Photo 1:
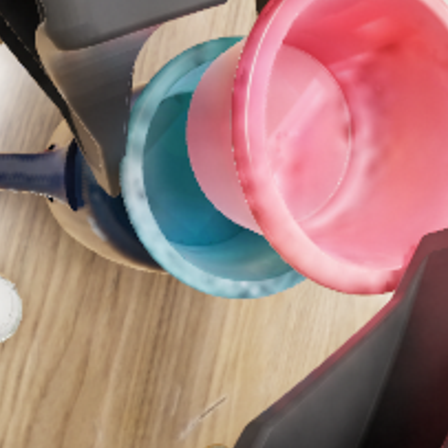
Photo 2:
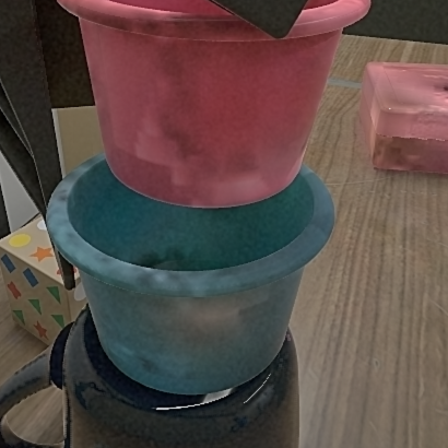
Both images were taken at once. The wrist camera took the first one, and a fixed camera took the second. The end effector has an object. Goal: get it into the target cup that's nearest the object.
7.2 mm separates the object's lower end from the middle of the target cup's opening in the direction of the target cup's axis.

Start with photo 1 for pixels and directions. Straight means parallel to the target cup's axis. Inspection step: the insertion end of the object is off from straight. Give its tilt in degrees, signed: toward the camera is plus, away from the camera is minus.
2°
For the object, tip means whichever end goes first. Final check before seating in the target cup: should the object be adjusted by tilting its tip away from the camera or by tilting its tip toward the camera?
It should be adjusted by tilting its tip 2° away from the camera.
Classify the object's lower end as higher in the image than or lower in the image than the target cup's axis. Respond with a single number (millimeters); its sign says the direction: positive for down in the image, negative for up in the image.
-8.5
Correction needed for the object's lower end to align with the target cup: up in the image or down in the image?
down
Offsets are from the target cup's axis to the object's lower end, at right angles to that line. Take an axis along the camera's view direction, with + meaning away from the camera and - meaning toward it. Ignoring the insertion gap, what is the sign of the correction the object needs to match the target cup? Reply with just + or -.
-
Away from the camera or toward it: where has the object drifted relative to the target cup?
Away from it
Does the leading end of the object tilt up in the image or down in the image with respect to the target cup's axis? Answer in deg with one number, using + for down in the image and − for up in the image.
-1
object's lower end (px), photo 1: (275, 134)
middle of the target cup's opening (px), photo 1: (255, 166)
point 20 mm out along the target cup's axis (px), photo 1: (292, 165)
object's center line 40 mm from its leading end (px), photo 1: (372, 125)
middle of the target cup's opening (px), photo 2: (189, 193)
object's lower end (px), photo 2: (202, 155)
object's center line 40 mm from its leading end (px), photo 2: (210, 7)
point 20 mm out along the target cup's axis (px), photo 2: (188, 125)
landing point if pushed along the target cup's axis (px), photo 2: (202, 177)
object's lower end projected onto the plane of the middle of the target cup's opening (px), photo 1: (262, 136)
